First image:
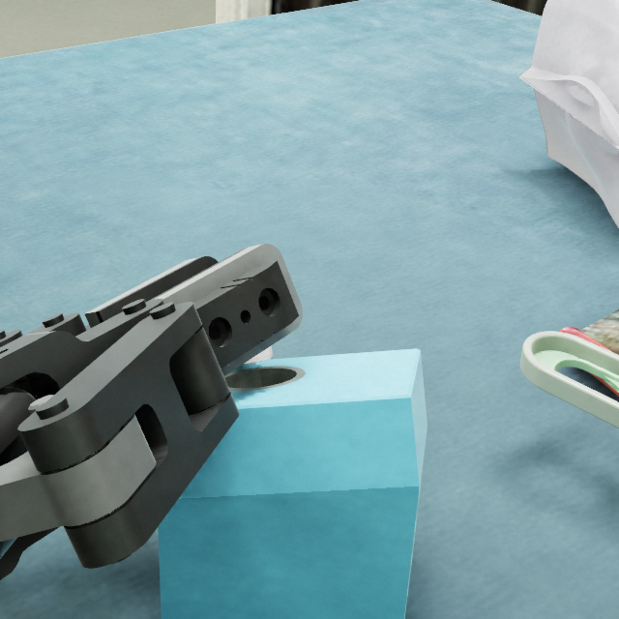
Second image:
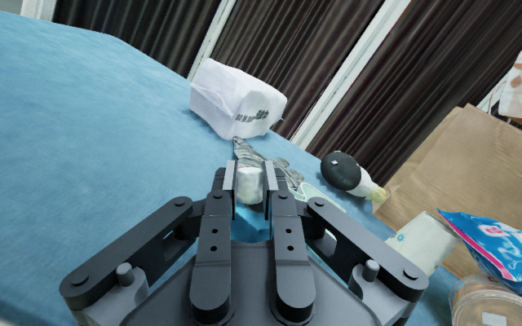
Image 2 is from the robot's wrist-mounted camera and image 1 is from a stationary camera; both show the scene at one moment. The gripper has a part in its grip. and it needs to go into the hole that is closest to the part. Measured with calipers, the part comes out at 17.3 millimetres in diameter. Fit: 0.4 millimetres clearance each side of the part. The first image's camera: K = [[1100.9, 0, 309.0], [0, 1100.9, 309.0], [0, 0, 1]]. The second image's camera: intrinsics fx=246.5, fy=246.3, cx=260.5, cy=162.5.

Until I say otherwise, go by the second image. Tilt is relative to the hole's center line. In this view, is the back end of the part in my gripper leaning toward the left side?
Yes
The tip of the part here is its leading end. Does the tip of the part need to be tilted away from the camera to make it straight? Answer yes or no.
yes
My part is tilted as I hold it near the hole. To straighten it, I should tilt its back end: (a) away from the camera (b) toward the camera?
b
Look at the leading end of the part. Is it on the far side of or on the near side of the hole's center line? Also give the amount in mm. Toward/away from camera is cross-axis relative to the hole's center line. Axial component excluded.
near side, 0.7 mm
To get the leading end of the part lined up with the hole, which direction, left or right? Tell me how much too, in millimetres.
right, 7.5 mm
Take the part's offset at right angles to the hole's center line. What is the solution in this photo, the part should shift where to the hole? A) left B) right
B
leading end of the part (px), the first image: (237, 363)
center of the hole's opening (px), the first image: (258, 377)
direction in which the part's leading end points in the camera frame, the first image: [0.13, 0.99, 0.00]
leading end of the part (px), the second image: (249, 200)
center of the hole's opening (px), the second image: (259, 205)
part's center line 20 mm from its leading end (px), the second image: (250, 171)
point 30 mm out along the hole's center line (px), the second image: (267, 164)
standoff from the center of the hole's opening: 2.8 mm
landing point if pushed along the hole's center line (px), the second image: (249, 203)
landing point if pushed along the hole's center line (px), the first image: (238, 374)
